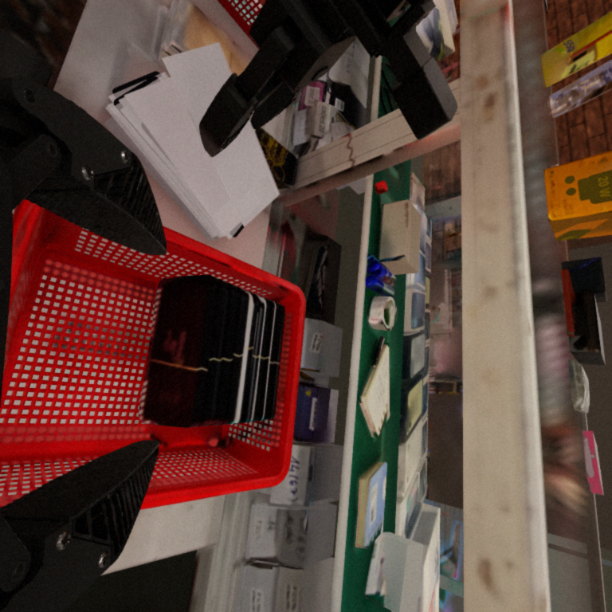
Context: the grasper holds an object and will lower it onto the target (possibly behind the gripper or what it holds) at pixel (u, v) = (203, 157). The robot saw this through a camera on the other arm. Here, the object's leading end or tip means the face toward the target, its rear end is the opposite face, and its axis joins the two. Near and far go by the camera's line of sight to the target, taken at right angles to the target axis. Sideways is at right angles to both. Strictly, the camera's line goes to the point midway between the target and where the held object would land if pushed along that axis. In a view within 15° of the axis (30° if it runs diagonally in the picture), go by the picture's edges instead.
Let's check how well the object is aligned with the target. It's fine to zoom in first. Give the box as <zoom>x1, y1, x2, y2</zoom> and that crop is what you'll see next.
<zoom>90, 0, 400, 310</zoom>
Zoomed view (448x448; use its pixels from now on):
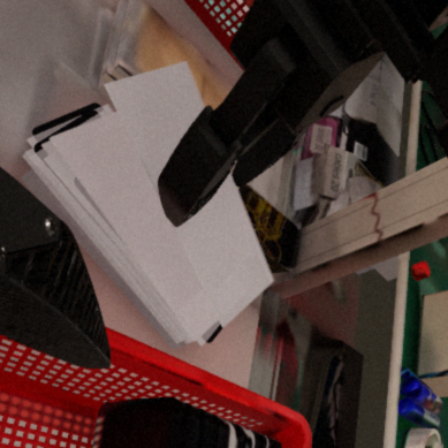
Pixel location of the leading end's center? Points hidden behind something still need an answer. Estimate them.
[204, 201]
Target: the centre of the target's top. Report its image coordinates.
[164, 227]
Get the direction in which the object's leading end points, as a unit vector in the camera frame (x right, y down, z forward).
[-0.84, -0.03, 0.54]
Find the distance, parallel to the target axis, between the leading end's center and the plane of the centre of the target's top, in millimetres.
49.1 mm
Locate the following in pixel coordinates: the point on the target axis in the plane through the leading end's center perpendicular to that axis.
[199, 203]
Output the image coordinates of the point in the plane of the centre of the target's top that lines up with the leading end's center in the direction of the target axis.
[169, 225]
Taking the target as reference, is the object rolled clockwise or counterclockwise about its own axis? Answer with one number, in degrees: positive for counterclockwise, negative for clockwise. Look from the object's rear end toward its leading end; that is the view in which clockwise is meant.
-1
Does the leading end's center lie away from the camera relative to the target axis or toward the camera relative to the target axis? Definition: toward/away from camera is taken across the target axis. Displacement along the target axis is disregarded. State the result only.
Away
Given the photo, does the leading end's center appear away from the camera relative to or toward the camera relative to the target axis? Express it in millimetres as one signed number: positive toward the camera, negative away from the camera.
-6.1
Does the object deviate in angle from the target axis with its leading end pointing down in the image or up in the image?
Up
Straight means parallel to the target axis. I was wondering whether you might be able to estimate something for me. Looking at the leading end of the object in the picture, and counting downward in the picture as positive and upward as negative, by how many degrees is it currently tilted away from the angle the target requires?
-11°
